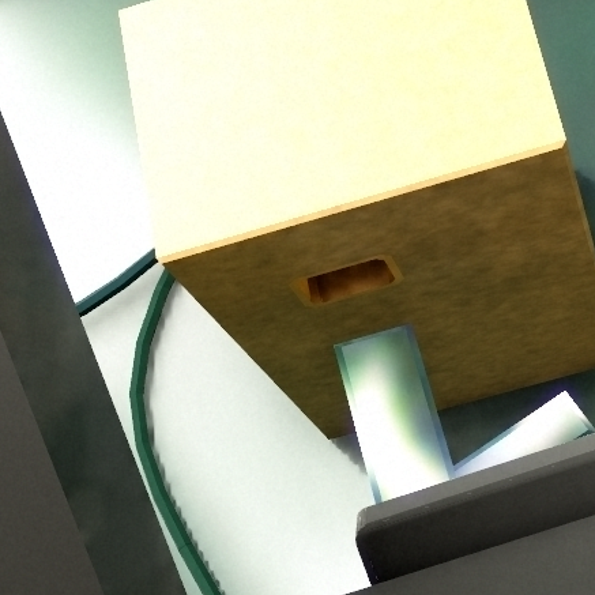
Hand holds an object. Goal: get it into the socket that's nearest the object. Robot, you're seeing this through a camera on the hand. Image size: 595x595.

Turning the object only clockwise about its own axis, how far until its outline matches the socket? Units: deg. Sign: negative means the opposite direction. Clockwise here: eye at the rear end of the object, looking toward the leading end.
-7.1
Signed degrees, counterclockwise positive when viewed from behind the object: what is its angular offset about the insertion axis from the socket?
-7.1
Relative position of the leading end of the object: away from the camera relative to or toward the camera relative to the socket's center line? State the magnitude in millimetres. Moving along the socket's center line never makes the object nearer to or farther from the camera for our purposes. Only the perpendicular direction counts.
away, 0.5 mm
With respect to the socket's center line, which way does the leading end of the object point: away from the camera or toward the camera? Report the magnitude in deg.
away, 1.2 deg
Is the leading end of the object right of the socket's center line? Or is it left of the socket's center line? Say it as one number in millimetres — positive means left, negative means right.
-1.7
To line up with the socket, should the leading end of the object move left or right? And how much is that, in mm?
left, 1.7 mm
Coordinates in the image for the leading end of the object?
[375, 341]
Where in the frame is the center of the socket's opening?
[347, 281]
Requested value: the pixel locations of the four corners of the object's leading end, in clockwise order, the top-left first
[331, 338], [411, 320], [417, 343], [340, 361]
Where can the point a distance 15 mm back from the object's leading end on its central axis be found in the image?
[401, 465]
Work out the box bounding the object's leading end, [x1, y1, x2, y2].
[331, 320, 417, 361]
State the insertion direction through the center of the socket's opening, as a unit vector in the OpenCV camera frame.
[-0.19, -0.89, 0.42]
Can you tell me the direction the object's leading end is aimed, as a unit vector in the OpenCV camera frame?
[-0.19, -0.88, 0.44]
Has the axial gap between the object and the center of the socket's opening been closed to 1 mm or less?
no
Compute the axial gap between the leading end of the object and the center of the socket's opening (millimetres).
7.7 mm
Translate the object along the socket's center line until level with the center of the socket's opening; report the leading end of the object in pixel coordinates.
[362, 280]
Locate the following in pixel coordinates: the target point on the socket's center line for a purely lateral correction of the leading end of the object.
[360, 342]
